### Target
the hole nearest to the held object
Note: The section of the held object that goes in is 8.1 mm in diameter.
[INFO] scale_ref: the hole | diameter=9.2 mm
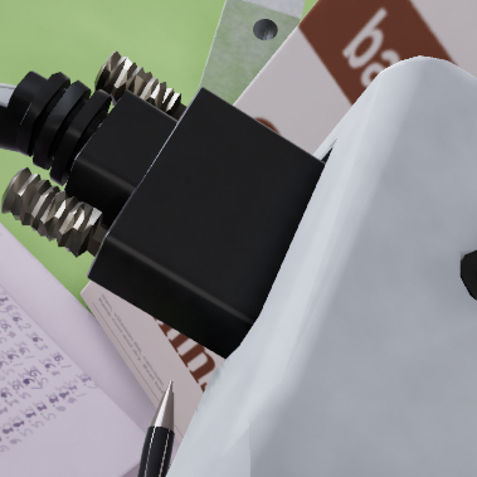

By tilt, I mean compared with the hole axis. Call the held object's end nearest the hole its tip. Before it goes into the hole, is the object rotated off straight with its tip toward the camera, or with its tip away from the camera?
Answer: It's rotated with its tip away from the camera.

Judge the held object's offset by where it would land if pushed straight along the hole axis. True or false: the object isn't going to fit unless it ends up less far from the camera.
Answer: True

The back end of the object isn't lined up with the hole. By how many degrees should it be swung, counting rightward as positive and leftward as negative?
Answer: -2°

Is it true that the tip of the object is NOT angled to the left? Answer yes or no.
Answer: no

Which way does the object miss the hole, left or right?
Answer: left

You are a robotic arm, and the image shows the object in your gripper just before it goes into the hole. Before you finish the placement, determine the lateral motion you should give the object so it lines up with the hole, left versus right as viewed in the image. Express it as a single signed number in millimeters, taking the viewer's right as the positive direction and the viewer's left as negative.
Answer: +1.6 mm

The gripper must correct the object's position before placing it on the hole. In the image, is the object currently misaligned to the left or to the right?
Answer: To the left
